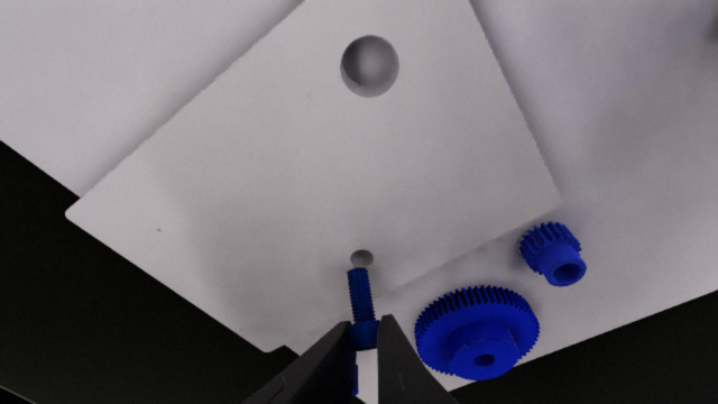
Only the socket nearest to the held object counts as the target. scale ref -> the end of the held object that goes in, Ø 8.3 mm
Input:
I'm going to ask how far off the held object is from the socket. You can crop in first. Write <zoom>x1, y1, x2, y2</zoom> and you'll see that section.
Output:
<zoom>270, 220, 420, 370</zoom>
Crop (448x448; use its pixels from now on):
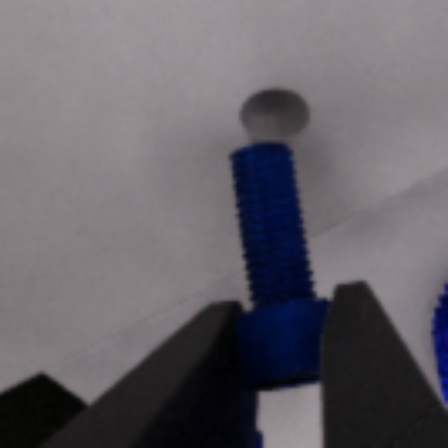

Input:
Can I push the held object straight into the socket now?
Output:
No. Tilt the held object's rear end 7° to the left and 27° toward the viewer, pivoting on its leading end. Move the held object 2.0 mm to the right. Then push it straight in.

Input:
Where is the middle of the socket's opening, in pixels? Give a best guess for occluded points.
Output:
(274, 116)

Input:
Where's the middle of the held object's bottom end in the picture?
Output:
(260, 152)

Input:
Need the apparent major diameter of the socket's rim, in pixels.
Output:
68

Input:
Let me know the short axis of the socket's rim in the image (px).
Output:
50

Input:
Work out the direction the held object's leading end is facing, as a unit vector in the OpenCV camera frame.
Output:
[-0.15, -0.86, 0.49]

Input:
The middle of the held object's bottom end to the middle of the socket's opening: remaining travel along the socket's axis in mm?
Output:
6.6 mm

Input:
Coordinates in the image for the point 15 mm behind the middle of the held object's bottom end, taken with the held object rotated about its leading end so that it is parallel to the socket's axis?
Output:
(263, 242)

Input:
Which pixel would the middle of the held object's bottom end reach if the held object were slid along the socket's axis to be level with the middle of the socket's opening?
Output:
(260, 118)
